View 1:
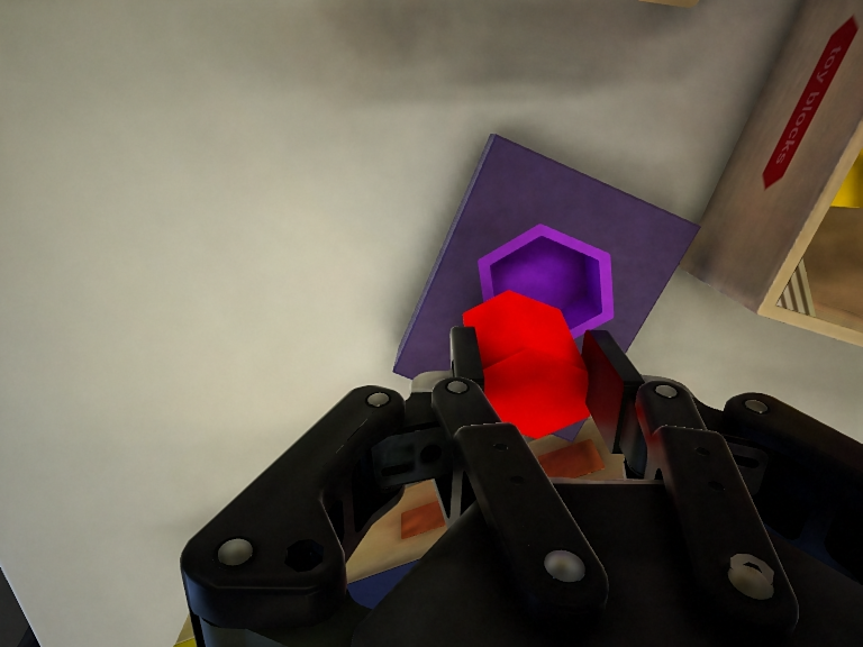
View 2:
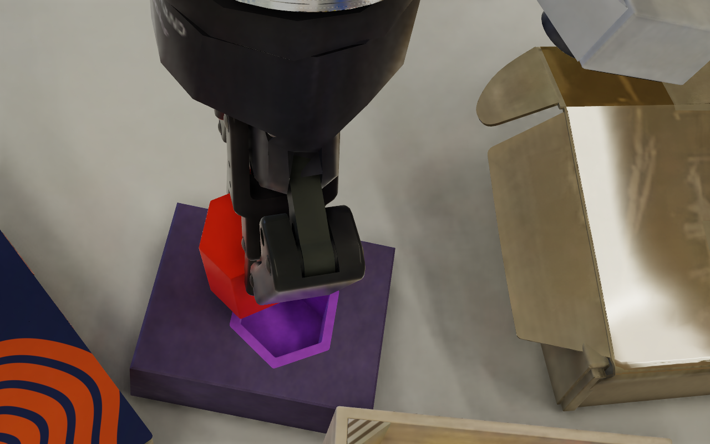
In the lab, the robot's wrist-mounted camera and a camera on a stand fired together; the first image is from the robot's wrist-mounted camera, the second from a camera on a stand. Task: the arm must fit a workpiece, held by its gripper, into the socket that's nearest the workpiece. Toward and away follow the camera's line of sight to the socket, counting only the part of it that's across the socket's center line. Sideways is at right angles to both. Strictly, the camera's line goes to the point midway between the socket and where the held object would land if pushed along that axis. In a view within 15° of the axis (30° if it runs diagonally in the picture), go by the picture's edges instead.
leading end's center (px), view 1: [514, 331]
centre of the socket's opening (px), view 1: [546, 289]
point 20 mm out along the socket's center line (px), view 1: [556, 305]
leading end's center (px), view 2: [250, 274]
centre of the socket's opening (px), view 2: [285, 307]
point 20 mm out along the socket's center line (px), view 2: [290, 284]
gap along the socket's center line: 10.4 mm
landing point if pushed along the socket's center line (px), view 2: [248, 286]
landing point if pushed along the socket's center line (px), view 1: [511, 321]

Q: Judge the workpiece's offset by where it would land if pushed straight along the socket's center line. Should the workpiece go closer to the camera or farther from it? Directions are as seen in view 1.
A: Closer

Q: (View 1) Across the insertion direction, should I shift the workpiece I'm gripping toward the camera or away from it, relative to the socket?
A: I should shift it toward the camera.

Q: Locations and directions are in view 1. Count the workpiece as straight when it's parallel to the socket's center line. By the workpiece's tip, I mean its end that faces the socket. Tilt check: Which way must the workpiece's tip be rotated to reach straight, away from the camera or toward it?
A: The tip must be rotated 10° away from the camera.
